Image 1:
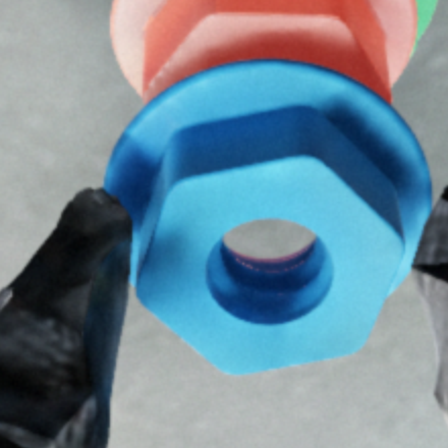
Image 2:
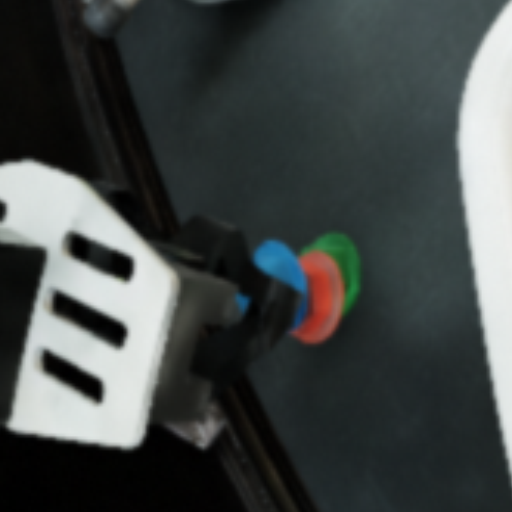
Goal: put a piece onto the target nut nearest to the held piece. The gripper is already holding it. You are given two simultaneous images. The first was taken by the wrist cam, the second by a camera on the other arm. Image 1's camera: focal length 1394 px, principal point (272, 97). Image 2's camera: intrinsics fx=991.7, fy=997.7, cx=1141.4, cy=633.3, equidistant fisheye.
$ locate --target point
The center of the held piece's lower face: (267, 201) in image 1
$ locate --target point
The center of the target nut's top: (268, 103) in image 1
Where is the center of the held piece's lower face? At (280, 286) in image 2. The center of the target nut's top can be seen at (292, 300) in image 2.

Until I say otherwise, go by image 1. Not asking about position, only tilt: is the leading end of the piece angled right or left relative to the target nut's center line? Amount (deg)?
0 degrees
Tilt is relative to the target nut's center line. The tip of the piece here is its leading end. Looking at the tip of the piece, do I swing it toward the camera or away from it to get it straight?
Toward
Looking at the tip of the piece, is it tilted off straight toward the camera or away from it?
Away
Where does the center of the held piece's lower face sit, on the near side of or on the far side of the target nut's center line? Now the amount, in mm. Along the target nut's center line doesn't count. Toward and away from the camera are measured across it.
Far side, 5.9 mm
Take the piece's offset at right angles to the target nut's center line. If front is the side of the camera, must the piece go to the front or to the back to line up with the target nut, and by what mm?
To the front, 5.9 mm.
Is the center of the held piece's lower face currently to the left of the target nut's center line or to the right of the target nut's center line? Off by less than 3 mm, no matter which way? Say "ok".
ok
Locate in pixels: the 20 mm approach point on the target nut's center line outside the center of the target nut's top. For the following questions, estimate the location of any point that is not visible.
(275, 249)
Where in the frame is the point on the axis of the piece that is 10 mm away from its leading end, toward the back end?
(269, 256)
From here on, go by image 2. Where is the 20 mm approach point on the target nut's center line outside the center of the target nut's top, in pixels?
(255, 304)
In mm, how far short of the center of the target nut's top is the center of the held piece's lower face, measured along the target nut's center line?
8.7 mm
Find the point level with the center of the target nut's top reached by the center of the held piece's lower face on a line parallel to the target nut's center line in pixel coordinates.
(296, 284)
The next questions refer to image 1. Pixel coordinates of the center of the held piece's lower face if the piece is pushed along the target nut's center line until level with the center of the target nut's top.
(264, 141)
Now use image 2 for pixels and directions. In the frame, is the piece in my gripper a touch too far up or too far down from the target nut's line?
up
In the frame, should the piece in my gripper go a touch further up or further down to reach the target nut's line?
down
